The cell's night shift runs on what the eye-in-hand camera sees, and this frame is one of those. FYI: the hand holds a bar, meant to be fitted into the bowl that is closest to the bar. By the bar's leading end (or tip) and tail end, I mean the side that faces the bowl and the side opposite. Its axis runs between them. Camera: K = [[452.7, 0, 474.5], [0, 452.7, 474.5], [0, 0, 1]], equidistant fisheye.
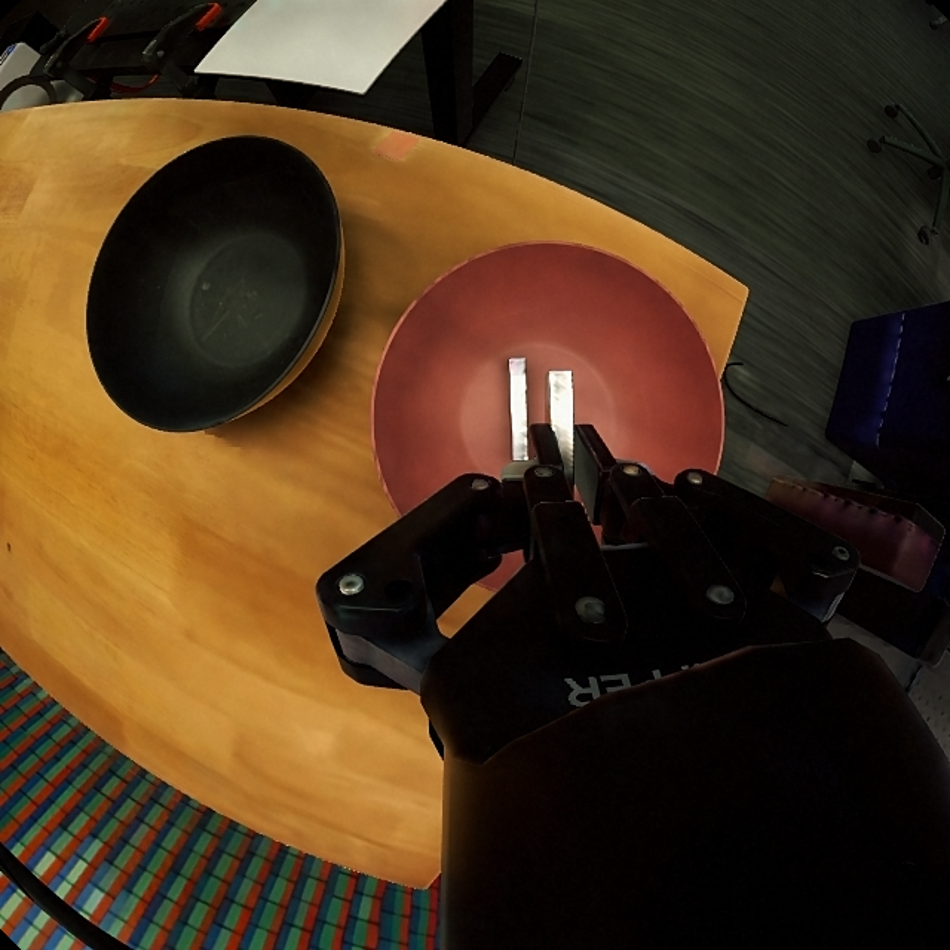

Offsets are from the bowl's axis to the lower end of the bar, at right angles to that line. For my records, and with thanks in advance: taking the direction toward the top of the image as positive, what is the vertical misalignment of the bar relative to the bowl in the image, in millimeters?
-11 mm

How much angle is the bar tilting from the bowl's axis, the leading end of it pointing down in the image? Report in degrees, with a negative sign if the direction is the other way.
0.4
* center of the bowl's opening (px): x=559, y=420
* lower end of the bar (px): x=556, y=446
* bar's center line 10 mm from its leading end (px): x=561, y=447
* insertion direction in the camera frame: [0.00, -0.12, 0.99]
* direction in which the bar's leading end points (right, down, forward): [0.01, -0.11, 0.99]

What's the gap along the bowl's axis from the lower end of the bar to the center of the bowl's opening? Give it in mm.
Unclear when looking along the axis: probably 13 to 35 mm. A side view would settle it.
